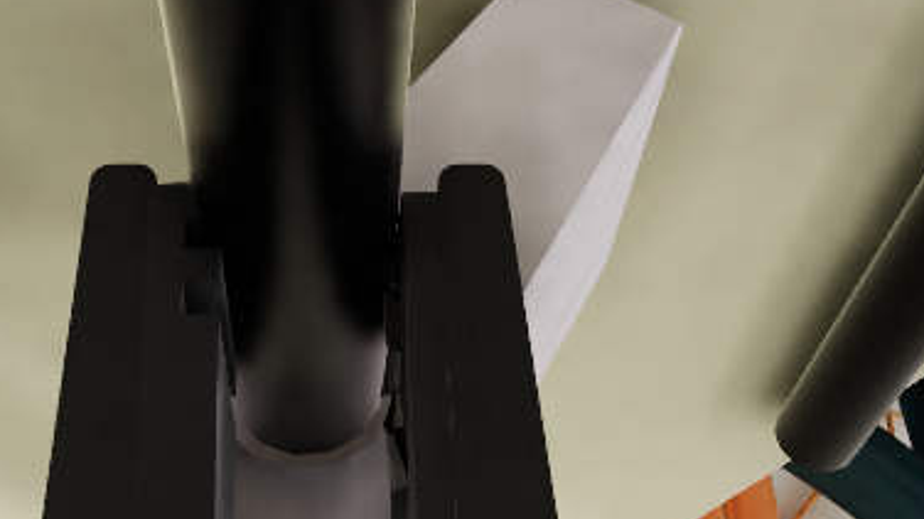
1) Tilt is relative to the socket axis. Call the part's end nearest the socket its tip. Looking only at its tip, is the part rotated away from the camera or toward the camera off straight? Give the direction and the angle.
Away from the camera, 6°
